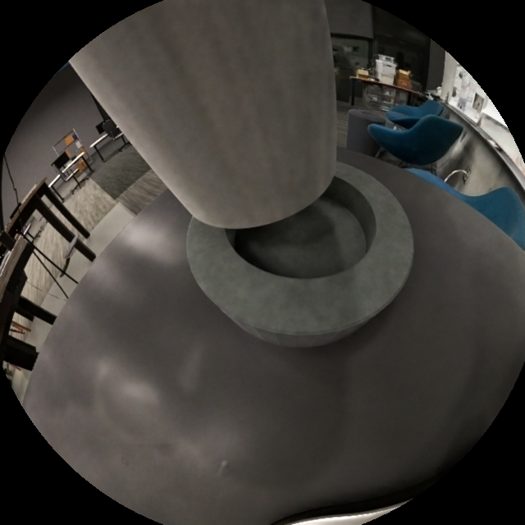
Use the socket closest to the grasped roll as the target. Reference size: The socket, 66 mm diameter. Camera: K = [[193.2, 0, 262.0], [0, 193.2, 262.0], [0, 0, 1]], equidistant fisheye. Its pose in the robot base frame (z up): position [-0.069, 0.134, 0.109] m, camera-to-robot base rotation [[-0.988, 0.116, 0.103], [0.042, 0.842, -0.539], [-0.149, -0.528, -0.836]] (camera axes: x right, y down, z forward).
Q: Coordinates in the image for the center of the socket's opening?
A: [300, 209]

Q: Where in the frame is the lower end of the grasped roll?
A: [254, 164]

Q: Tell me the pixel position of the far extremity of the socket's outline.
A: [291, 169]

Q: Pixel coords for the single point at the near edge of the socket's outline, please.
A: [313, 279]

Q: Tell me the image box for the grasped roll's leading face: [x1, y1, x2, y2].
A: [185, 127, 335, 230]

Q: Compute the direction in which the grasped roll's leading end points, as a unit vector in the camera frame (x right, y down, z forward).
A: [0.25, 0.38, 0.89]

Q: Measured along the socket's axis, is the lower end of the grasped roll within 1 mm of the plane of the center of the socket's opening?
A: no

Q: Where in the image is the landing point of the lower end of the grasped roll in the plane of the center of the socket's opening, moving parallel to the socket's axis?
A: [260, 196]

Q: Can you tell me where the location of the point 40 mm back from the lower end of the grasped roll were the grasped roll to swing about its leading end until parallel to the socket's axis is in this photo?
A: [232, 69]

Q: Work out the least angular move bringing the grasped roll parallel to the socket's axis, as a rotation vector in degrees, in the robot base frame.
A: [8, -6, 0]

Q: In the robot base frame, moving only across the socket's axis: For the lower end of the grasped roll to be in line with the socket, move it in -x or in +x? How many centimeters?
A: -x, 1.64 cm

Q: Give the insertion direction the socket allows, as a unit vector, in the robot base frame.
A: [0.00, 0.00, -1.00]

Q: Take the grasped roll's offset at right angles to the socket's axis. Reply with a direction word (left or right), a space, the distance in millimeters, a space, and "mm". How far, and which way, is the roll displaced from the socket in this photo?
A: left 16.8 mm

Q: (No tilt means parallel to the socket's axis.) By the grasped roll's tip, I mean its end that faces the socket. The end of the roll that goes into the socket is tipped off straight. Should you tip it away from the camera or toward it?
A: toward

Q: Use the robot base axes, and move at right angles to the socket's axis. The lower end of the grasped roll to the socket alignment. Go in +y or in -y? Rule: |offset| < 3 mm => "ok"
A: +y

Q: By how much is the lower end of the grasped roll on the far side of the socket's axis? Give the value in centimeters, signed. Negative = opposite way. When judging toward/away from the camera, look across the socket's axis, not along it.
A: 1.15
